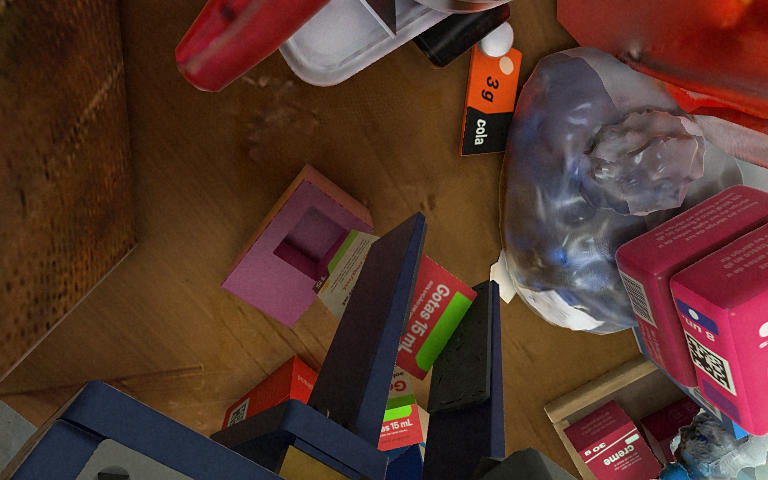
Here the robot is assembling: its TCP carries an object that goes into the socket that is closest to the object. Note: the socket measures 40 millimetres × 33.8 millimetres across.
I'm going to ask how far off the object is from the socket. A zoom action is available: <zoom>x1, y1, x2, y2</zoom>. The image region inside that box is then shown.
<zoom>130, 70, 510, 450</zoom>
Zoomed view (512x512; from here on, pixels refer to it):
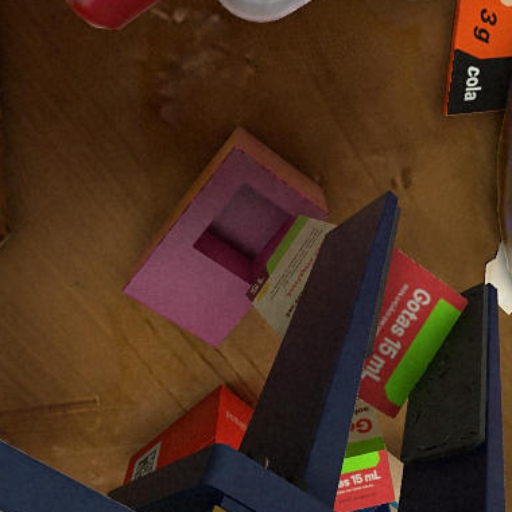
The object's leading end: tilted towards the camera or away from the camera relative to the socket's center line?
away
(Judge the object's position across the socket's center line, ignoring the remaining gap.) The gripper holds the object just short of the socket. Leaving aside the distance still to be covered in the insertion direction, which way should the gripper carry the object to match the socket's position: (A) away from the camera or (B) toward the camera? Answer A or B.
B
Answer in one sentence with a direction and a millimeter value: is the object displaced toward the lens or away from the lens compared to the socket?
It is displaced 3.8 mm away from the lens.
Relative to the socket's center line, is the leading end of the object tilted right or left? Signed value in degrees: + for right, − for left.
-12
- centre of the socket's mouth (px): (247, 235)
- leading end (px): (304, 275)
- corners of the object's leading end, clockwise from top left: (299, 213), (361, 257), (309, 335), (244, 295)
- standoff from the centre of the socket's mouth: 37.6 mm
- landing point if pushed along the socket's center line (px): (299, 240)
